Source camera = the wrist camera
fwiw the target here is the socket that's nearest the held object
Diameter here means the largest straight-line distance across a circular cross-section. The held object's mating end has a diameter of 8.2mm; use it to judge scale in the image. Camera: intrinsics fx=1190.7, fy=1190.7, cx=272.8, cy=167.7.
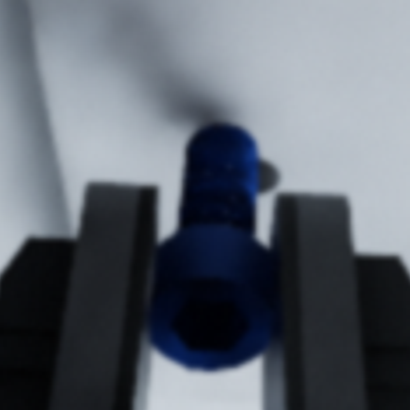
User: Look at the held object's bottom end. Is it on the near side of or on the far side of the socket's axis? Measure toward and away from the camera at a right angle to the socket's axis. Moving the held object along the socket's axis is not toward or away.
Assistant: near side

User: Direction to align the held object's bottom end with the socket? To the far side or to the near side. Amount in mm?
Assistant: 9.6 mm to the far side

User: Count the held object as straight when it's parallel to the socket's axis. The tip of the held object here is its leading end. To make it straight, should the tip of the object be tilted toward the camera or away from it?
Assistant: The tip should be tilted 20° toward the camera.

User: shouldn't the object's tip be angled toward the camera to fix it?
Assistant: yes
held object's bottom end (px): [222, 151]
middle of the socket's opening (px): [242, 176]
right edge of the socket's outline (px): [279, 179]
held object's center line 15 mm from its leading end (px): [215, 237]
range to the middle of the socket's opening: 14.5 cm
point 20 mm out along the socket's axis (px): [231, 326]
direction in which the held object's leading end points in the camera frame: [0.01, -0.61, 0.79]
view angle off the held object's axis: 37°
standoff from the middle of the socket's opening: 2.9 mm
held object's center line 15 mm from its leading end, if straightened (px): [212, 268]
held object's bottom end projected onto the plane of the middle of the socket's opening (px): [223, 130]
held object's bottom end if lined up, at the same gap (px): [241, 196]
